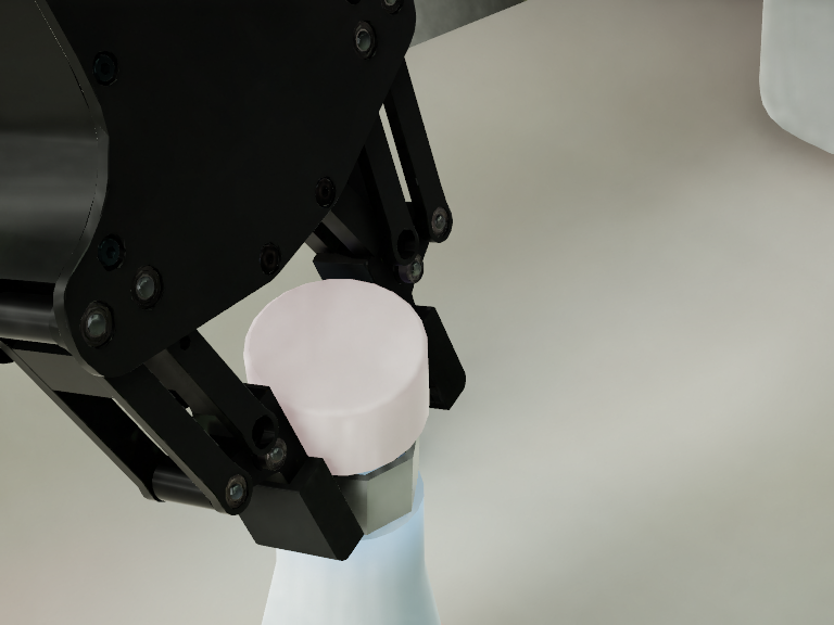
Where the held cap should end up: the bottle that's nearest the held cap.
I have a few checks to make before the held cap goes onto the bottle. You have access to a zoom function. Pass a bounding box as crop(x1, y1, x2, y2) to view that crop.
crop(110, 300, 420, 610)
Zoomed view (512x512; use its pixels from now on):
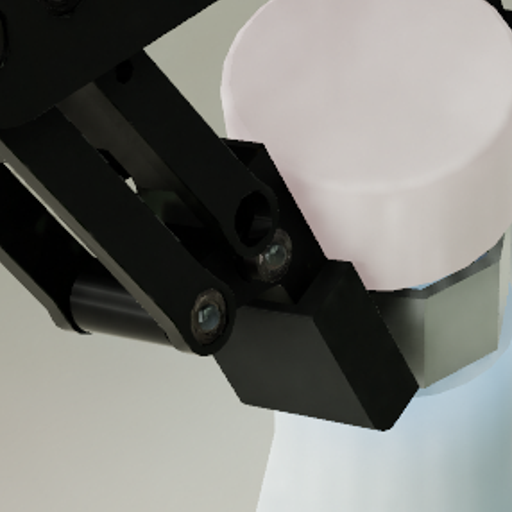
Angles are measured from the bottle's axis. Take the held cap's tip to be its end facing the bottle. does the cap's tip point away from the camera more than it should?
yes
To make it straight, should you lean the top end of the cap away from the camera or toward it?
away
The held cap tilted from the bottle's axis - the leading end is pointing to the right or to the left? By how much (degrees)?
Right, 3°
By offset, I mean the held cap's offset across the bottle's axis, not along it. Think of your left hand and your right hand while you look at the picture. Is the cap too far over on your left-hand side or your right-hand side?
It's too far over on the left-hand side.
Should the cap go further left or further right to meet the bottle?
right
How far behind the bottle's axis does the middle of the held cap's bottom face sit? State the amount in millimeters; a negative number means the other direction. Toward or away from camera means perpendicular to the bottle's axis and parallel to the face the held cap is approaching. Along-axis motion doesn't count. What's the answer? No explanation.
0.6
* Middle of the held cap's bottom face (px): (381, 172)
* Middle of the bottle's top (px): (396, 218)
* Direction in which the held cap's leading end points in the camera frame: [0.02, 0.67, 0.75]
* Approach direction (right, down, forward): [-0.02, 0.78, 0.62]
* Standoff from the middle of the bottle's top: 5.7 mm
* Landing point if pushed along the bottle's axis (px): (381, 214)
